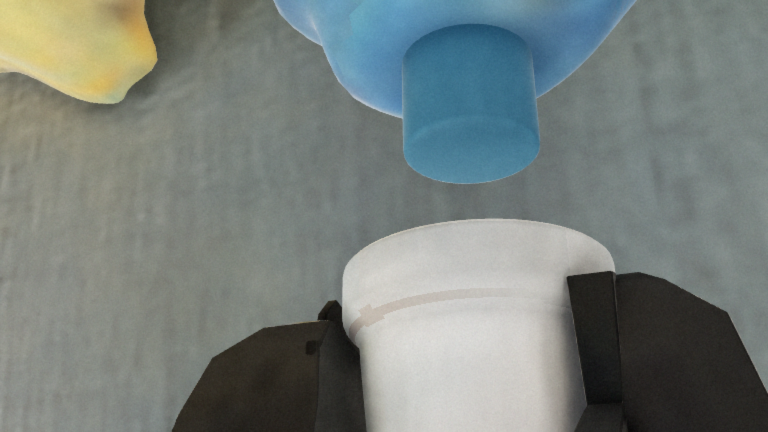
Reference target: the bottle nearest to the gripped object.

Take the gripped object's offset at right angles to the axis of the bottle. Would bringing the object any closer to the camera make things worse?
Yes
